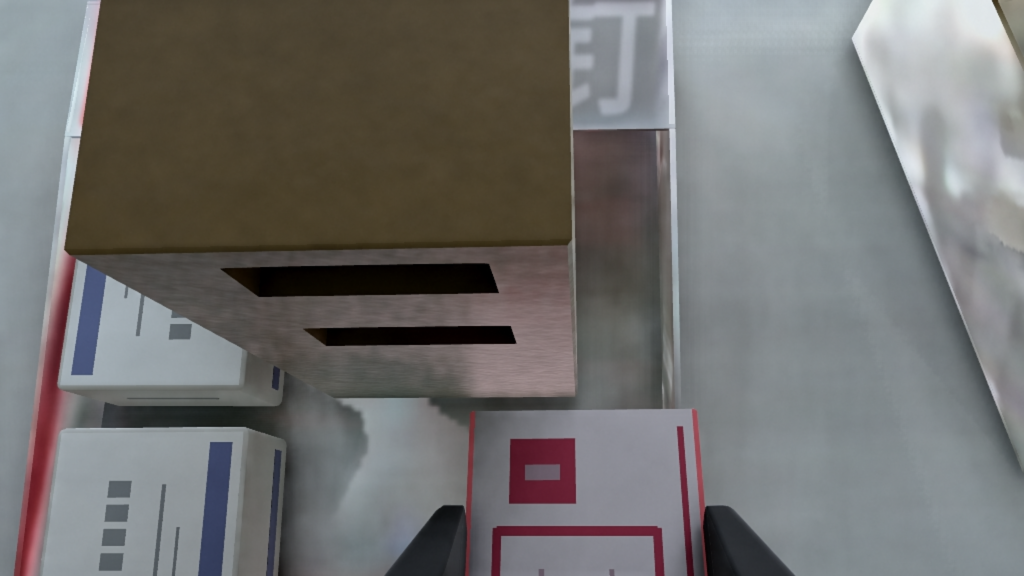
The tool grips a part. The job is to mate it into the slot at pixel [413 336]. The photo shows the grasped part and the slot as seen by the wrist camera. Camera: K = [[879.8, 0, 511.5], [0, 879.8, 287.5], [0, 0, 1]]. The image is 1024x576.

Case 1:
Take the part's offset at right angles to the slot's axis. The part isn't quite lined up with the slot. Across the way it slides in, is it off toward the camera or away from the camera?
toward

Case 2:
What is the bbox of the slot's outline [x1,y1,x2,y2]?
[301, 325, 516, 346]

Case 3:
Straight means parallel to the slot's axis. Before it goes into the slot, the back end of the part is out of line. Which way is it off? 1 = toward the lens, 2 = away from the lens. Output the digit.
1

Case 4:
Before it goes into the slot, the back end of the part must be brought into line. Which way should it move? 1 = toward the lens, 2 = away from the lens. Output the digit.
2

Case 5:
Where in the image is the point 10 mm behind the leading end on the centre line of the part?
(584, 495)

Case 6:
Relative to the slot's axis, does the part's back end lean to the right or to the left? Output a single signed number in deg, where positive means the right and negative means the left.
-1.1

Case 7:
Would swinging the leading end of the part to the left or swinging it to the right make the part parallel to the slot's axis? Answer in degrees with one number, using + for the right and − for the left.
-1.1

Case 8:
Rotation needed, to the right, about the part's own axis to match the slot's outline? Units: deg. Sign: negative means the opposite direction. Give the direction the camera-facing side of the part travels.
+0.6

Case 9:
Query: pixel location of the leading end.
(582, 423)

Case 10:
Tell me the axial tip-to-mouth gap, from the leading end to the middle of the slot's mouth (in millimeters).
14

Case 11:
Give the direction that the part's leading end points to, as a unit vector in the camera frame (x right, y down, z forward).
[0.02, -0.89, 0.46]

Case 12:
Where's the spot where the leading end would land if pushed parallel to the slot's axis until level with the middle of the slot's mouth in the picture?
(581, 323)

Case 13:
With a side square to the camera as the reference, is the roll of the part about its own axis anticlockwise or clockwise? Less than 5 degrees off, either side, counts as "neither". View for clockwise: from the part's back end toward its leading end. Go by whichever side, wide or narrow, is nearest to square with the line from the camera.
neither

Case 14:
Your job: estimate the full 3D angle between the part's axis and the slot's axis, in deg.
11.8
